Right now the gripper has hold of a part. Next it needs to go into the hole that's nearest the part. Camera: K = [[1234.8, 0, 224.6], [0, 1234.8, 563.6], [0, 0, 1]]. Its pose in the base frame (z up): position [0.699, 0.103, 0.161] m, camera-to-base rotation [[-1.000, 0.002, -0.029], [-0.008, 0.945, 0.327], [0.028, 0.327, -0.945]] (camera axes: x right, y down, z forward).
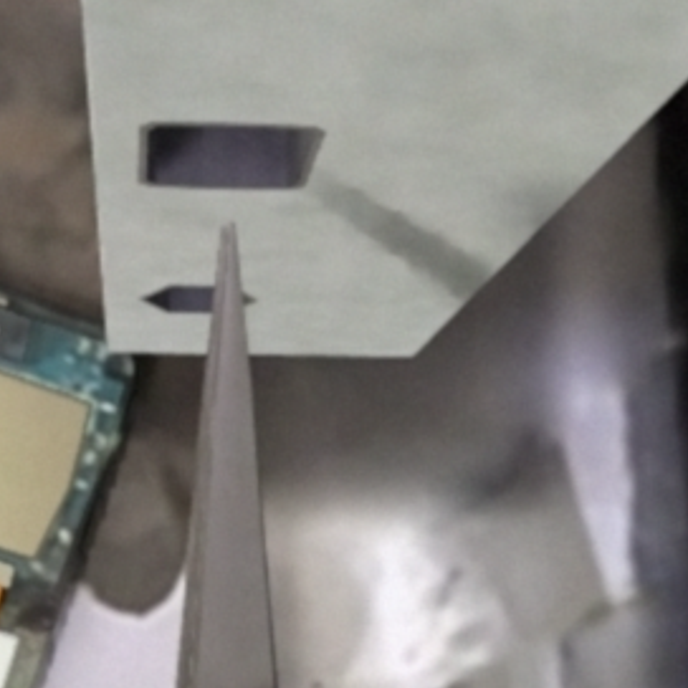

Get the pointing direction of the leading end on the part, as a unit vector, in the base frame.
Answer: [0.00, -0.99, -0.16]
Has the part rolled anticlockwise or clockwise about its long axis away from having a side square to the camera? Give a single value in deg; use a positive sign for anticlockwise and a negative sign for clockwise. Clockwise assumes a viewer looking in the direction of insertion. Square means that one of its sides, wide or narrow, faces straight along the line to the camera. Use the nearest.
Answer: -13
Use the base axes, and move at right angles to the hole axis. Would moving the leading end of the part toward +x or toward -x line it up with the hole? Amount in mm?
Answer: -x, 0.1 mm
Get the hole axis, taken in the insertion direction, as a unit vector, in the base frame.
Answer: [0.00, -0.92, -0.38]
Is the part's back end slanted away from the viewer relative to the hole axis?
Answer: yes
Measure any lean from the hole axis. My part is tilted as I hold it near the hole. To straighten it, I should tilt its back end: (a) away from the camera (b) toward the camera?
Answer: b
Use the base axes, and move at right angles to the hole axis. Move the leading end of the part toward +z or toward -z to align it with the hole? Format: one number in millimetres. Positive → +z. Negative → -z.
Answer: -4.4
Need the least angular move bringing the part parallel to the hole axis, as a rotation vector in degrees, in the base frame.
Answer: [13, 0, 0]
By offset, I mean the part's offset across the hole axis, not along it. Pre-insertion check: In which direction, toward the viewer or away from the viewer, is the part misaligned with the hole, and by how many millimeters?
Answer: Toward the viewer, 4.7 mm
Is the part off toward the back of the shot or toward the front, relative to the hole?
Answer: Toward the front
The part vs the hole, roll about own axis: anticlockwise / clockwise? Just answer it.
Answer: clockwise
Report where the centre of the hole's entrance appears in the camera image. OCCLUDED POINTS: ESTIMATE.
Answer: (227, 158)
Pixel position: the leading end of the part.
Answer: (228, 223)
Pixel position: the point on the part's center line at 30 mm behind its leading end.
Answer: (226, 593)
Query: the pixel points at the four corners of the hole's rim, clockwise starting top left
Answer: (148, 123), (318, 128), (296, 188), (145, 184)
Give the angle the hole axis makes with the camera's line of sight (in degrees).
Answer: 68°
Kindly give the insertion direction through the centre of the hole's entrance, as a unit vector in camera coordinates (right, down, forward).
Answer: [0.00, -1.00, 0.06]
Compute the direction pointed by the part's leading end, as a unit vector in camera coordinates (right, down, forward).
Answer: [0.00, -0.99, -0.17]
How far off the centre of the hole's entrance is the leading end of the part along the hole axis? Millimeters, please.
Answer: 7.2 mm
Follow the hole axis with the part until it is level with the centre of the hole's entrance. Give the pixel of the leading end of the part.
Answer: (227, 135)
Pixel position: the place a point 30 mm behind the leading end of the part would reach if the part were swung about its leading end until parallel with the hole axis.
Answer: (229, 600)
